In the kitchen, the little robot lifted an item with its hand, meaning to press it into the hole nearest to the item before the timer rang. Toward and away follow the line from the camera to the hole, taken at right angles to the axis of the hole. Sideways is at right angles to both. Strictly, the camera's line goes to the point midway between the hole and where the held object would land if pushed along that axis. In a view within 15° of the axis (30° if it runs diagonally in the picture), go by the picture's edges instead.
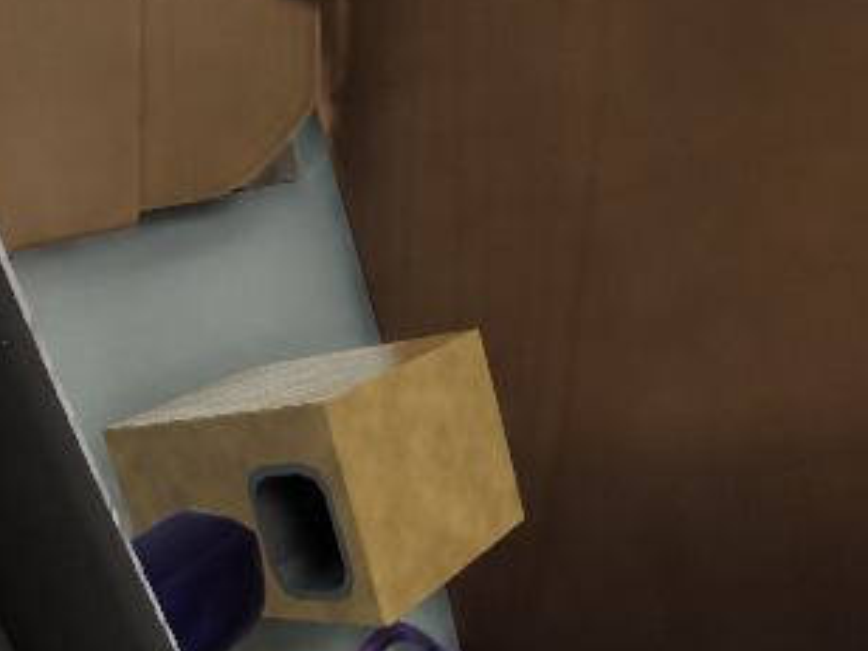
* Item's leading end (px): (233, 553)
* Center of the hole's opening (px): (299, 533)
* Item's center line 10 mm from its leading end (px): (185, 592)
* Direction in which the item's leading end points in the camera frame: [0.57, -0.36, 0.74]
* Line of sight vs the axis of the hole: 48.6°
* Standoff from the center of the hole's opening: 21.7 mm
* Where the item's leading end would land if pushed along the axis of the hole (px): (337, 493)
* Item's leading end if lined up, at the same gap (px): (197, 593)
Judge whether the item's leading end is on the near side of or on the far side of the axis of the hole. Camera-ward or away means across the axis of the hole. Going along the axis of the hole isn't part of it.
Near side
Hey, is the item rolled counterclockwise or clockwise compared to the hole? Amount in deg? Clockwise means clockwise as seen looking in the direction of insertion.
Clockwise, 15.2°
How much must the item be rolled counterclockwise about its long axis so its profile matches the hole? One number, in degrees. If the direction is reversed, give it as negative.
15.2
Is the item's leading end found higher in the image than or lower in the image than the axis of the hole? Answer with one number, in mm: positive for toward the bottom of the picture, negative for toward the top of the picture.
-2.2
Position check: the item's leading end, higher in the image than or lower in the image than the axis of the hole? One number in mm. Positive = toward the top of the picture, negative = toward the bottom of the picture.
2.2
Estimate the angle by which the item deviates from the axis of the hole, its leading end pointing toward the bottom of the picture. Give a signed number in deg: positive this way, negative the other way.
-7.5
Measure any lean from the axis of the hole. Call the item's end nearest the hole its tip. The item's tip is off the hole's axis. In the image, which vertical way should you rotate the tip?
Down
